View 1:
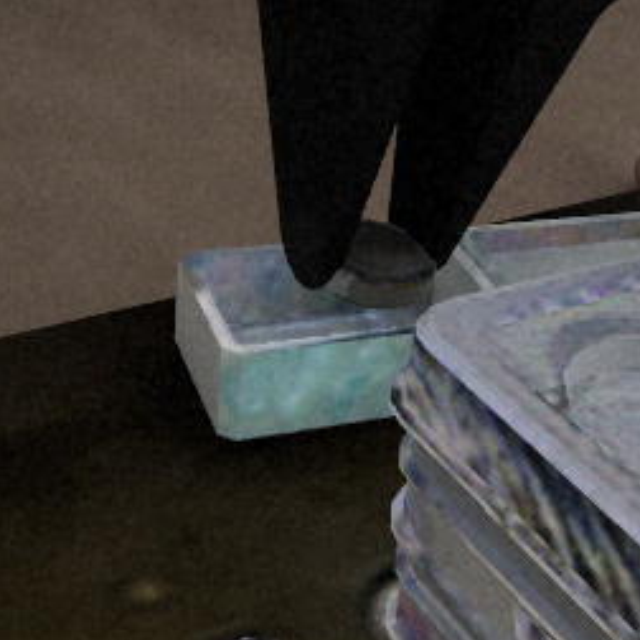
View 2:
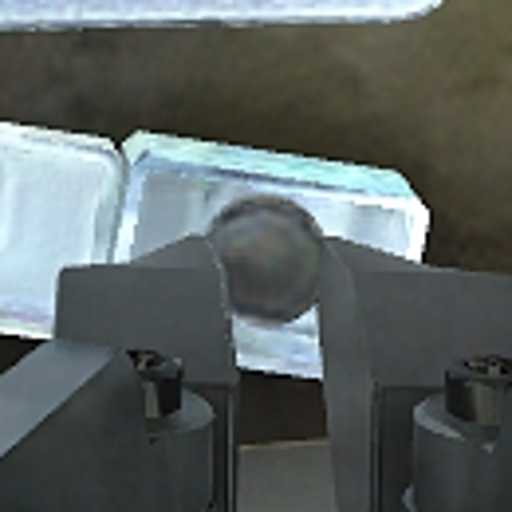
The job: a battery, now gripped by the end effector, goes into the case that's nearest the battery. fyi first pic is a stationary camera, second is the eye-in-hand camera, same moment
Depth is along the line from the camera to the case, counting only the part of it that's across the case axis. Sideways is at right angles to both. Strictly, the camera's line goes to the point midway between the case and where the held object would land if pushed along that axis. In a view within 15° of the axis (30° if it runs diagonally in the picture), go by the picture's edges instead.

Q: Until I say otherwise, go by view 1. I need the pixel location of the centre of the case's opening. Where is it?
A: [347, 286]
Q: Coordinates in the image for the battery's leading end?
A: [366, 278]
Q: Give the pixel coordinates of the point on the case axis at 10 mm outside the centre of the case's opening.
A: [358, 187]
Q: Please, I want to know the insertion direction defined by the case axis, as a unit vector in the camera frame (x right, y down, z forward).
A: [-0.15, 0.90, 0.42]
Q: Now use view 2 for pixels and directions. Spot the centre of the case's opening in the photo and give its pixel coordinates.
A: [264, 273]
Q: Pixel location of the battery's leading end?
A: [263, 255]
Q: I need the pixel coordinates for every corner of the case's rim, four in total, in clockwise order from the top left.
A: [145, 169], [415, 211], [382, 374], [114, 334]
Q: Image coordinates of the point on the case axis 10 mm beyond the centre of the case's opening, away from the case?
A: [282, 309]
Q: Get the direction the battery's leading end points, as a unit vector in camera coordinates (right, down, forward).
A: [0.05, -0.05, 1.00]
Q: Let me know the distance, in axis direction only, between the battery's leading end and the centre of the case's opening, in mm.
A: 2
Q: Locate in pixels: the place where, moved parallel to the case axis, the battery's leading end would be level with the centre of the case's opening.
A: [259, 249]
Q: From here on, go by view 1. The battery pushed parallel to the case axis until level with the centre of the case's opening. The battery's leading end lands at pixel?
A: [364, 296]
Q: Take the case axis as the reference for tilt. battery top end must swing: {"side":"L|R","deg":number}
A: {"side":"L","deg":8}
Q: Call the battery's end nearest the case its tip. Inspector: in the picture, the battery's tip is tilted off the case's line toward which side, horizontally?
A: Left
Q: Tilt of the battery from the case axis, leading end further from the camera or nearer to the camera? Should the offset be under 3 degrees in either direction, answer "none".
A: none
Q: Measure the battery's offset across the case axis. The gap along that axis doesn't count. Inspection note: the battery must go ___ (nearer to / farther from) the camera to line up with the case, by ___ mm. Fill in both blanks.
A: Farther from, 2 mm
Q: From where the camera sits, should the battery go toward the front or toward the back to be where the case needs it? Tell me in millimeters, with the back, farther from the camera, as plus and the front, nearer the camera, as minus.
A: +2 mm
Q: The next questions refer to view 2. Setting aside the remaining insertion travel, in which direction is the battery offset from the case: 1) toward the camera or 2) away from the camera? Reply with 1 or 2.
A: 1
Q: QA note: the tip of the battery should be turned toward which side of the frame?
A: Left
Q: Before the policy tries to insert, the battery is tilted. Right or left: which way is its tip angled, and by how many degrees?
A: Right, 3 degrees
